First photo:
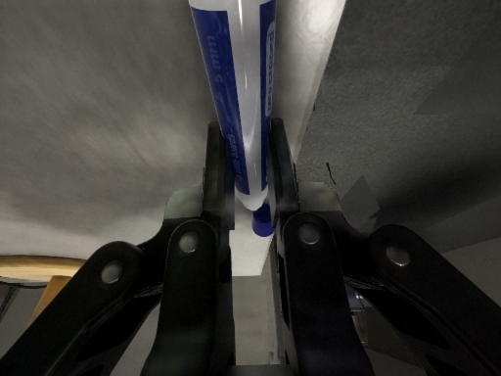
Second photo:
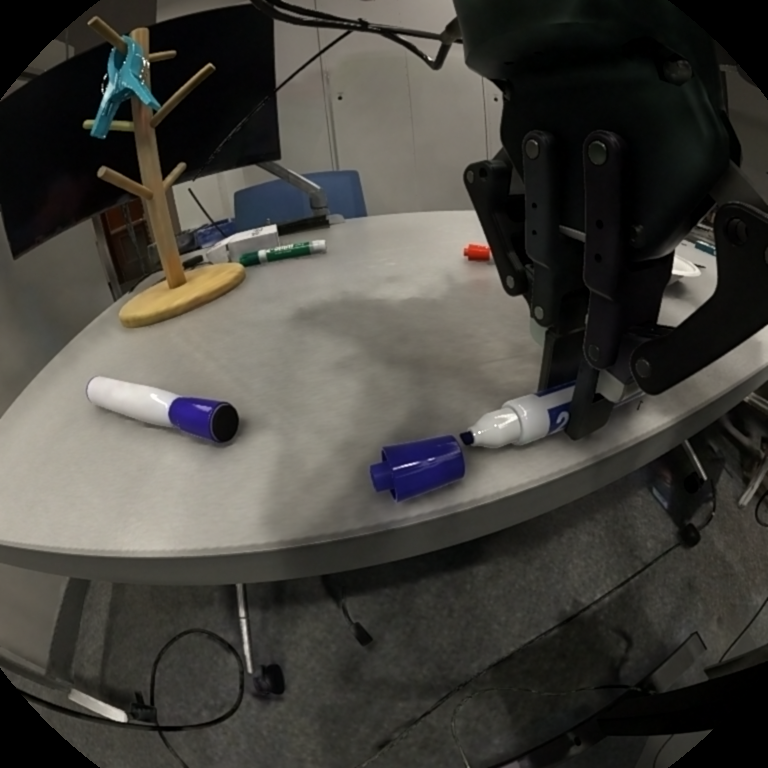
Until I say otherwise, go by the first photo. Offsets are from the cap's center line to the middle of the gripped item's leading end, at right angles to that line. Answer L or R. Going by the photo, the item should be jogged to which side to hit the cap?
R
